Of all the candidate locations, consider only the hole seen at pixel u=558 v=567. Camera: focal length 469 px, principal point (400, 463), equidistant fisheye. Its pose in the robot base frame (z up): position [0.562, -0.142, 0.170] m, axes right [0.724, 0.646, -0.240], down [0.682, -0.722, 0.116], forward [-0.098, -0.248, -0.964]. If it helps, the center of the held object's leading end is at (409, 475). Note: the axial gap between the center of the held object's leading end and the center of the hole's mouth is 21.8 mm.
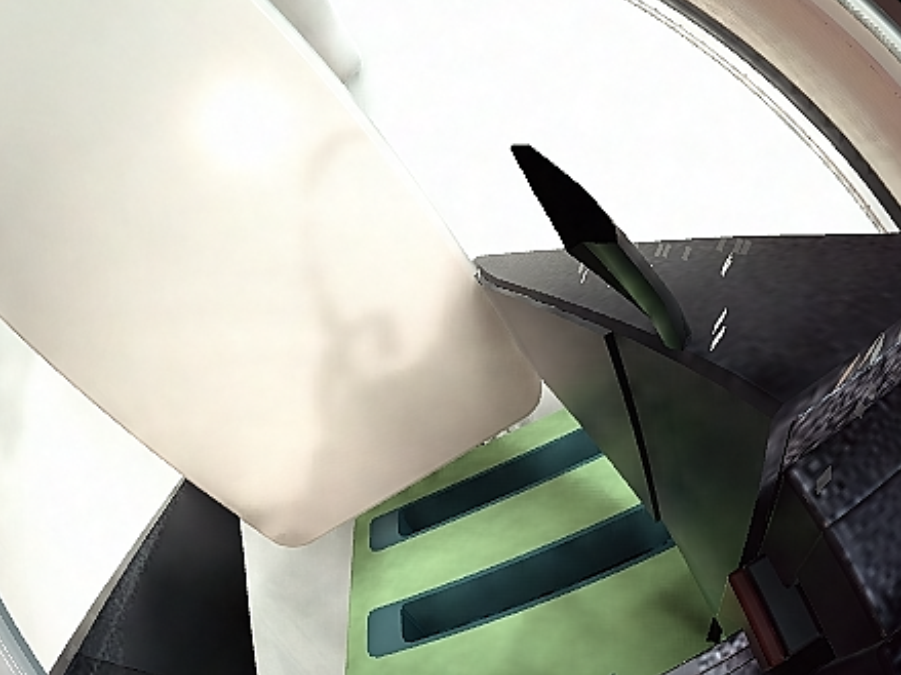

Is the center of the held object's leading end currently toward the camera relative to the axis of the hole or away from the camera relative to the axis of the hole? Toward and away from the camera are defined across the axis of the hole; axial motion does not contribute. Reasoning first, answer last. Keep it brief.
Leading end at (409, 475), hole at (558, 567)
Gap along the axis ≈ 21.8 mm
Pushed straight in, it lands at (446, 530)
Its miss has a component of 87.9 px away from the camera
Scale that way ≈ 2.93 px/mm
Offset = 87.9 / 2.93 = 30.0 mm
Final answer: Away

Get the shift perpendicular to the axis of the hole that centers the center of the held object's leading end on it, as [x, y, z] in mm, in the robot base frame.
[22.4, 17.9, 21.2]

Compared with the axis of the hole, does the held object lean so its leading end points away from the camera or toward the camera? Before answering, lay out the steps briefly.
If it were straight, the held object would be seen about 57° from end-on
It's seen about 52° from end-on
Its back end leans 57 - 52 = 5° toward the camera, so its leading end points away from the camera
Final answer: Away

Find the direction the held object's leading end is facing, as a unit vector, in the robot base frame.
[0.75, -0.20, -0.63]

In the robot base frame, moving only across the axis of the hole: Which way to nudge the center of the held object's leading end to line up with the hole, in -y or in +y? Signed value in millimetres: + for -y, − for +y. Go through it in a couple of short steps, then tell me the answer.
Move right ≈ 19.3 mm, along [0.28, 0.94, -0.18]
Move away from the camera ≈ -30.0 mm, along [-0.57, 0.01, -0.82]
y: 19.3 × 0.94 + -30.0 × 0.01 = 17.8 mm
Final answer: -17.8

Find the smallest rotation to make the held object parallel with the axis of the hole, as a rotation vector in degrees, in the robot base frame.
[-6, -5, -5]

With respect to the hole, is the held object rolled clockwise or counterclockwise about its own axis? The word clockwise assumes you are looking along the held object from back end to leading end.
Counterclockwise

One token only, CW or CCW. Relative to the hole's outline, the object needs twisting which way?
CW

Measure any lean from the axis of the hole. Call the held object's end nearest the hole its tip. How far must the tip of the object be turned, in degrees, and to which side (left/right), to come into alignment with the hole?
8 degrees, left

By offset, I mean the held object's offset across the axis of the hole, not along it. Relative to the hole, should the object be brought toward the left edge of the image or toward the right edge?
It should be brought toward the right edge.

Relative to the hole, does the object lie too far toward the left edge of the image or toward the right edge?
It lies too far toward the left edge.

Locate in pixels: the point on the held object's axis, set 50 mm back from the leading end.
(264, 327)

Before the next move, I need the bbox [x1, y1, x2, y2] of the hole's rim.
[400, 479, 727, 645]

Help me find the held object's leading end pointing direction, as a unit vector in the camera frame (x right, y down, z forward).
[0.57, 0.58, 0.58]

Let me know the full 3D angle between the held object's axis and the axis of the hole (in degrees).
9°
